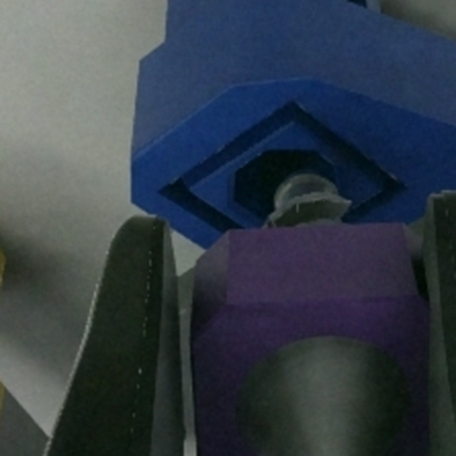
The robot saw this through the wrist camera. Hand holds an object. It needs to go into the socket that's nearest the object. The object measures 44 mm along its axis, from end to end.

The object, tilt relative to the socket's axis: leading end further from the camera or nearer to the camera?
further
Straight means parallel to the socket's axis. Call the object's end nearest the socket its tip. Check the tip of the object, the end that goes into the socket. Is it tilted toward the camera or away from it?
Away from it
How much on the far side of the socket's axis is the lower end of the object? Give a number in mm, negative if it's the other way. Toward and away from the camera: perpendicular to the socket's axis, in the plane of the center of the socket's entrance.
-2.4
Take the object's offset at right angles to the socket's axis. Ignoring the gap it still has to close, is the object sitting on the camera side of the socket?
Yes
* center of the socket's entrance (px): [287, 191]
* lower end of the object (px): [305, 188]
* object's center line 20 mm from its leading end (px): [314, 300]
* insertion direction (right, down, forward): [-0.11, -0.66, 0.75]
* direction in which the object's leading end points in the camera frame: [-0.12, -0.41, 0.91]
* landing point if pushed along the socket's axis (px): [304, 175]
